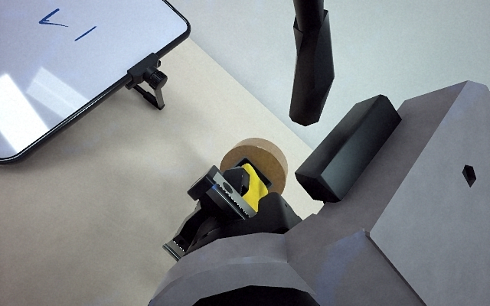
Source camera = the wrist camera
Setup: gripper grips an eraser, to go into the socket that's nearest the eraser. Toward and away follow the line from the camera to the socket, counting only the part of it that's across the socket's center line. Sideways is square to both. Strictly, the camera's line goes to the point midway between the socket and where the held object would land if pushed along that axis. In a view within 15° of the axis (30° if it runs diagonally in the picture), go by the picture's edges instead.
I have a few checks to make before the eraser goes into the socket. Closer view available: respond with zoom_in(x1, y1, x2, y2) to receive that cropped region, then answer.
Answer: zoom_in(210, 130, 310, 230)
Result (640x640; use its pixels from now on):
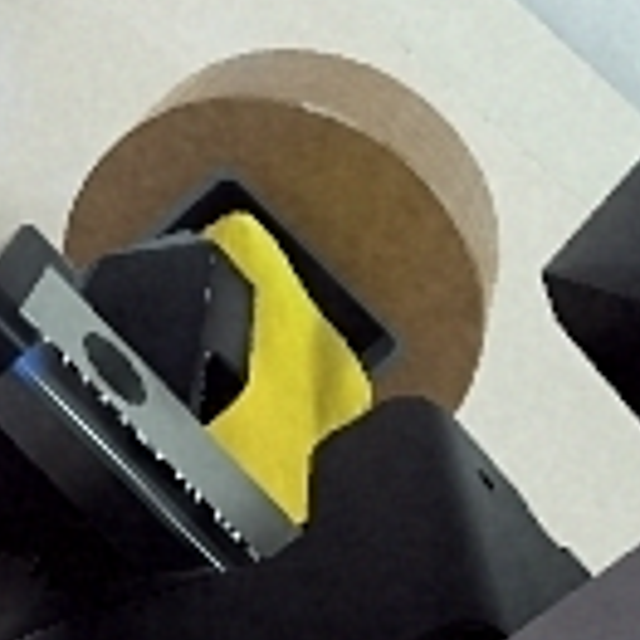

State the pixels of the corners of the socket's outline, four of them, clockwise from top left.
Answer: (128, 262), (226, 171), (403, 347), (298, 429)

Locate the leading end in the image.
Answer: (254, 321)

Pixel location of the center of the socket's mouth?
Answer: (263, 304)

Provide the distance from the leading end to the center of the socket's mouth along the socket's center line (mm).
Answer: 6.1 mm

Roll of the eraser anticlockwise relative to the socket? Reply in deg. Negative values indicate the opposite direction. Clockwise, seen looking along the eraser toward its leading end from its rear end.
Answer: -12.1

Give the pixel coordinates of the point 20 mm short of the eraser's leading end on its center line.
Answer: (226, 389)

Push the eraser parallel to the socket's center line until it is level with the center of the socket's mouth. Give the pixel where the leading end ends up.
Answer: (263, 303)

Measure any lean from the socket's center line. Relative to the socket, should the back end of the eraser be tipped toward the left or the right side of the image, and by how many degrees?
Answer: Toward the left side, 3.4 degrees

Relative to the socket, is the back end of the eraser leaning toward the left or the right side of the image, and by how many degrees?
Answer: Toward the right side, 3.4 degrees

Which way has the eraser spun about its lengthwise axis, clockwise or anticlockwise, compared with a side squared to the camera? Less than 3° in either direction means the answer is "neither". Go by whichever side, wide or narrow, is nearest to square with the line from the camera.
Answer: Clockwise

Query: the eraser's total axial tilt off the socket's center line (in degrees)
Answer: 3.6°
